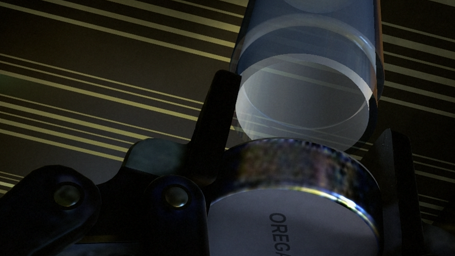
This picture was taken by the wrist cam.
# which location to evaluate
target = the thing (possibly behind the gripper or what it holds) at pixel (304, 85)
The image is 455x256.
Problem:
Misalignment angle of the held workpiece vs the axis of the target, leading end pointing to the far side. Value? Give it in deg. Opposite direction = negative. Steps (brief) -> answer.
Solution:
Leading end at (290, 198)
10 mm back along its center line: (286, 232)
If it were straight, that would be at (286, 232)
The difference has a component of 0.3 px to the far side
At about 2.46 px/mm, that's 0.3 / 2.46 = 0.1 mm
Its rear end leans asin(0.1 / 10) = 1° that way, so its leading end points to the near side
Final answer: -1

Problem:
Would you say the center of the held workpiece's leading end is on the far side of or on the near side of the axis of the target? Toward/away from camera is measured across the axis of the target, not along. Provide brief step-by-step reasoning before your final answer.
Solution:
Leading end at (290, 198), target at (304, 85)
Gap along the axis ≈ 30.4 mm
Pushed straight on, it lands at (300, 115)
Its miss has a component of 30.3 px to the far side
Scale that way ≈ 2.63 px/mm
Offset = 30.3 / 2.63 = 11.5 mm
Final answer: Far side

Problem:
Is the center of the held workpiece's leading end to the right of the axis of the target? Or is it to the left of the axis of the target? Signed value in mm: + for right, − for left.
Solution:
-0.1

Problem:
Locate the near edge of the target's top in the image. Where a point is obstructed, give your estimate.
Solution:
(312, 20)

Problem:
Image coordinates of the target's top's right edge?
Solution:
(381, 94)

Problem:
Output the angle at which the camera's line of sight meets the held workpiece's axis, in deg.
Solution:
53

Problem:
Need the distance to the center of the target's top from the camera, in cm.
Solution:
14.2 cm

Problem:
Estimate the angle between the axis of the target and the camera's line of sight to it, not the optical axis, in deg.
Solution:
40

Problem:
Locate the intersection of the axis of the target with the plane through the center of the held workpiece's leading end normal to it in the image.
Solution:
(294, 168)

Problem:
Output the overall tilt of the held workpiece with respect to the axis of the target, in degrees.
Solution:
1
